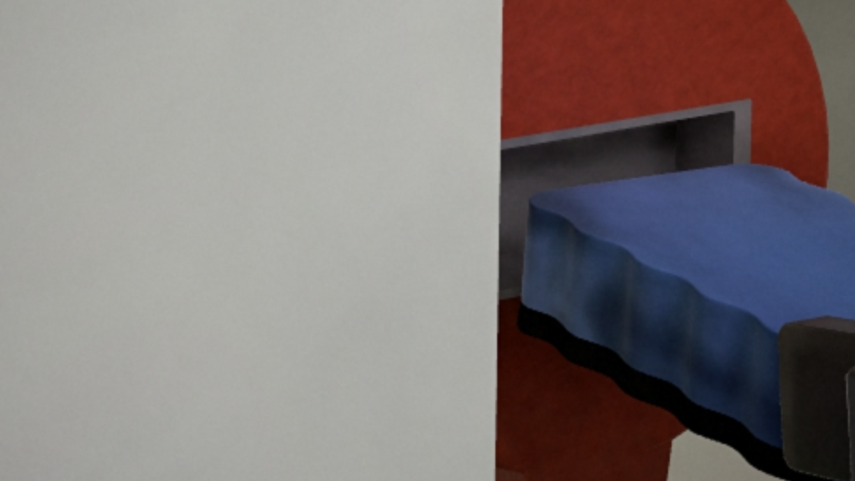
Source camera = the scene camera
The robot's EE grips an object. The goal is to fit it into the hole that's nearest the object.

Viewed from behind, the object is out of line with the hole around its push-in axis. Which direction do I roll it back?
Counterclockwise
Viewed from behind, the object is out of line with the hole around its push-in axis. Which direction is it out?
Clockwise
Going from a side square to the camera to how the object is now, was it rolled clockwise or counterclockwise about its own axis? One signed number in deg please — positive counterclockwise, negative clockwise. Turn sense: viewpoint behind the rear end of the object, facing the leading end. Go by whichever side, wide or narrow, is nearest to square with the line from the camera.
+29
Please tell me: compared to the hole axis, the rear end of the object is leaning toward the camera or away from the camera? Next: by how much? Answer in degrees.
2 degrees away
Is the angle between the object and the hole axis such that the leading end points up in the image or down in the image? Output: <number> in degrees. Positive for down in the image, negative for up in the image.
-3
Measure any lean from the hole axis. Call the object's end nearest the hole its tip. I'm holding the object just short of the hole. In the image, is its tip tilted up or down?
Up
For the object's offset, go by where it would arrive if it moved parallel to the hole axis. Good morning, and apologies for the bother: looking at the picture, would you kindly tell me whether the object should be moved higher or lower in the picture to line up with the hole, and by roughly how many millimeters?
Higher, by 4 mm
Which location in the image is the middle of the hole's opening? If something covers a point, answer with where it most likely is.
(604, 201)
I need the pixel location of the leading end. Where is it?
(631, 238)
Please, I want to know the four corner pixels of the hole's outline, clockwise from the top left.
(469, 155), (734, 110), (731, 245), (469, 296)
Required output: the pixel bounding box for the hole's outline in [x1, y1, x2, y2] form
[469, 110, 734, 296]
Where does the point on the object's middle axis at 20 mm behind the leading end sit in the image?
(702, 275)
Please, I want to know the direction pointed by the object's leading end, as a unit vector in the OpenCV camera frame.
[-0.53, -0.30, 0.79]
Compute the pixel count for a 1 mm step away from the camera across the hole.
4.6
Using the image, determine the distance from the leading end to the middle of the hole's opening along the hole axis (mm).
9
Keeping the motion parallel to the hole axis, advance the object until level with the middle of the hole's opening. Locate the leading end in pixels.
(600, 226)
